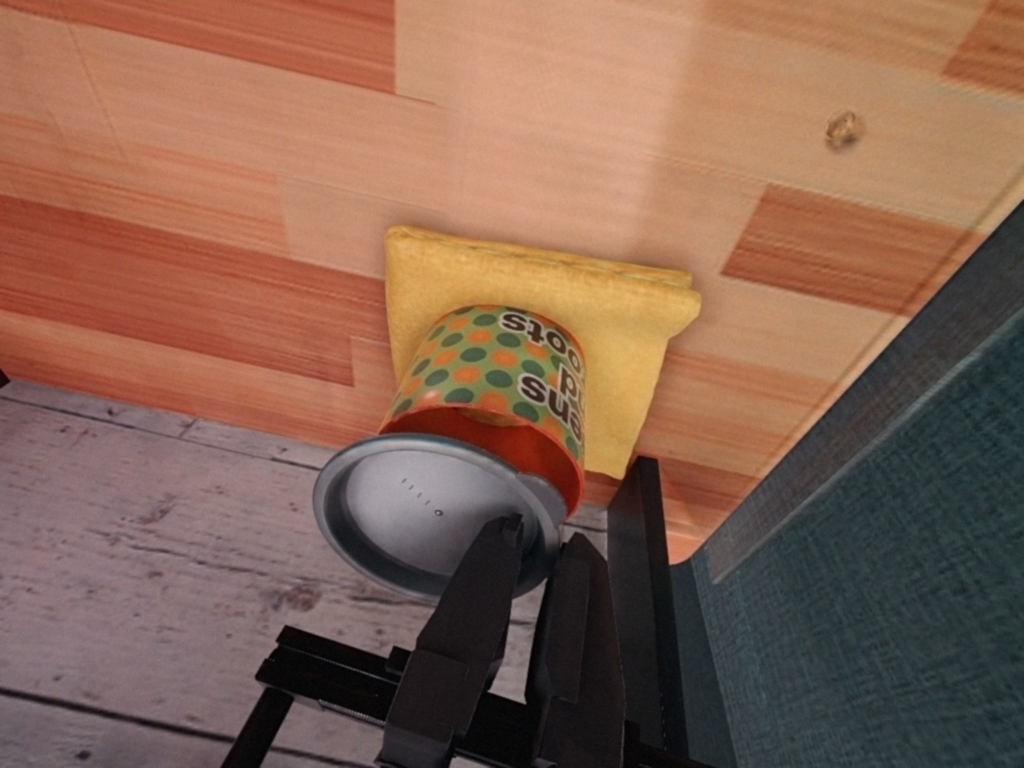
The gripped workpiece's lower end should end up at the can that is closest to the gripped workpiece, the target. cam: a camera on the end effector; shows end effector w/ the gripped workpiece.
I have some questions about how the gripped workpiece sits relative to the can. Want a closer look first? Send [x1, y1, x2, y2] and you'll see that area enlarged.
[200, 260, 630, 690]
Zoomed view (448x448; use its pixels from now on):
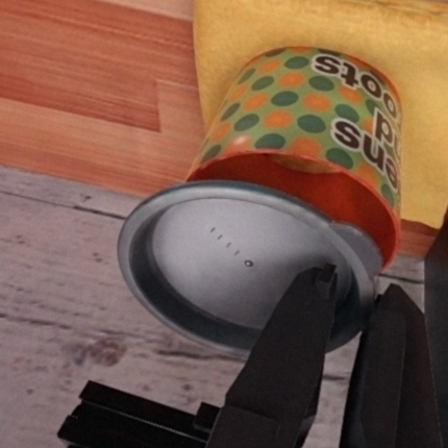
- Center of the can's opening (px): (287, 231)
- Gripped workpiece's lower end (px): (250, 265)
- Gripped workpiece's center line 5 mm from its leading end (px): (245, 281)
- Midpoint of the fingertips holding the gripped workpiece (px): (353, 297)
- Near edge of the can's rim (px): (309, 158)

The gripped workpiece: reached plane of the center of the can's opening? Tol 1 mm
No
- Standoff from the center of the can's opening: 12.9 mm
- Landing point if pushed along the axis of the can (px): (262, 226)
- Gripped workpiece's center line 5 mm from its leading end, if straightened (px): (245, 282)
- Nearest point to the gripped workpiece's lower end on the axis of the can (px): (277, 271)

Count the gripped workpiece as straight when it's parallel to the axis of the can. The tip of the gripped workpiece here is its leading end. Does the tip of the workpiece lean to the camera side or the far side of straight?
It leans to the far side, by 8°.

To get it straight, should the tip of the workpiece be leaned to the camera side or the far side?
Lean it 8° to the camera side.
